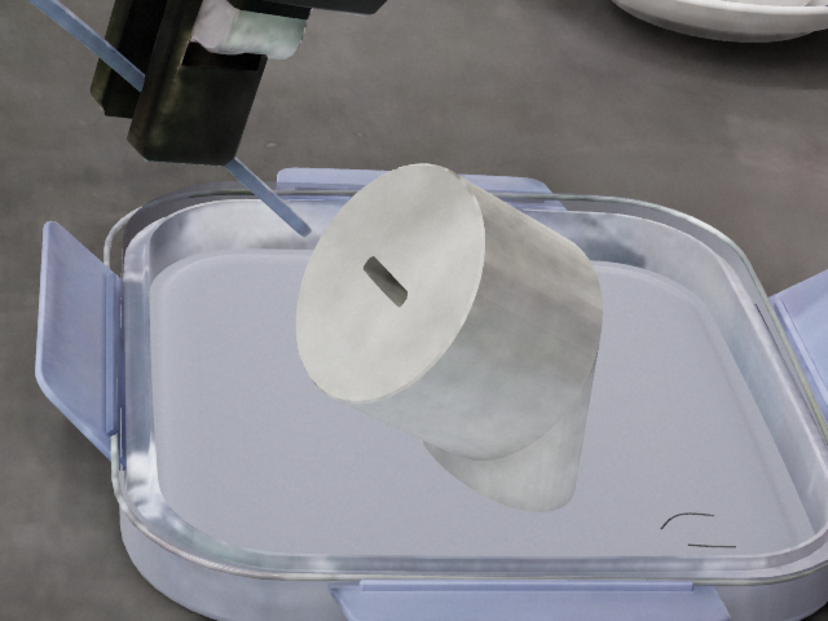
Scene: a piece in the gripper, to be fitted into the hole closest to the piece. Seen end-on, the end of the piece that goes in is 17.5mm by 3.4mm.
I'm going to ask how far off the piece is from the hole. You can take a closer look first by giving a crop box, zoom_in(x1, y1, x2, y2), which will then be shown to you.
zoom_in(140, 110, 430, 400)
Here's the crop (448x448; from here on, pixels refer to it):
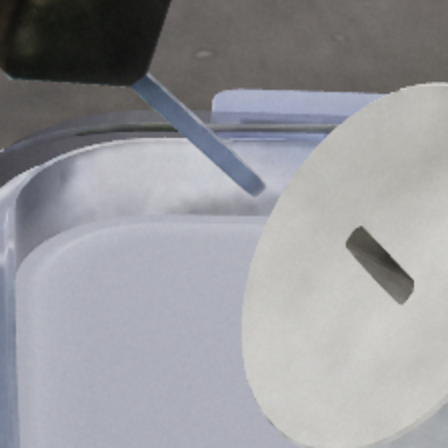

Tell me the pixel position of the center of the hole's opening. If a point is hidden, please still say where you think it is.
x=379, y=264

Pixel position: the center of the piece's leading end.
x=249, y=179

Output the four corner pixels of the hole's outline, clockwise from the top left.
x=359, y=222, x=418, y=284, x=401, y=308, x=342, y=245

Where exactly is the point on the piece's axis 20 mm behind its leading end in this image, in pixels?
x=164, y=108

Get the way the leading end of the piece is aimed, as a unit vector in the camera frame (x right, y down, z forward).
[0.53, 0.45, 0.72]

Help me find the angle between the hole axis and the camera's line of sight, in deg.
50°

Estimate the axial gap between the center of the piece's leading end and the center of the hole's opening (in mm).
27.5 mm

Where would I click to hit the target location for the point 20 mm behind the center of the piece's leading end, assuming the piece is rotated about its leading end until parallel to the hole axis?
x=143, y=124

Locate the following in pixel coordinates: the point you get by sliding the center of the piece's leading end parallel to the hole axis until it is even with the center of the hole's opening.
x=386, y=251

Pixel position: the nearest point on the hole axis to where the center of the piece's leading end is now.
x=243, y=193

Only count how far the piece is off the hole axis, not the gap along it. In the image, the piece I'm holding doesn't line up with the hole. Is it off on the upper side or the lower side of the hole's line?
upper

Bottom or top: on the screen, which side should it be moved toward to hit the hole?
bottom

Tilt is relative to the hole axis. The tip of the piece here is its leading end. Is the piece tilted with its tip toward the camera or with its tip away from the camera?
It's tilted 6° with its tip away from the camera.

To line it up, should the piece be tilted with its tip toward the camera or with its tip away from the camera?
Tilt it 6° with its tip toward the camera.

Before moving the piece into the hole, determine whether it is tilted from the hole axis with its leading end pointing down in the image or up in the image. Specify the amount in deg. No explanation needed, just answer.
down, 9°

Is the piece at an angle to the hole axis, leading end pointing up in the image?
no
